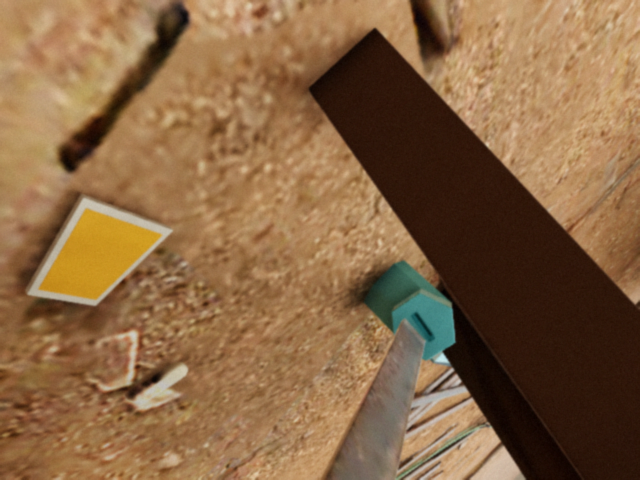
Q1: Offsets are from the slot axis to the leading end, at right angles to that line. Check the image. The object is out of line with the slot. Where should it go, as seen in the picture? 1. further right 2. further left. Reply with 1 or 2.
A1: 1

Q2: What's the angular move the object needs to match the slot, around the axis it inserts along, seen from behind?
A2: 7 degrees clockwise

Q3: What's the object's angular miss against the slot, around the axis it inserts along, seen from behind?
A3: 7 degrees counterclockwise

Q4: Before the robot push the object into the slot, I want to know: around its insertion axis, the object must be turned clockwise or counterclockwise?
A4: Clockwise
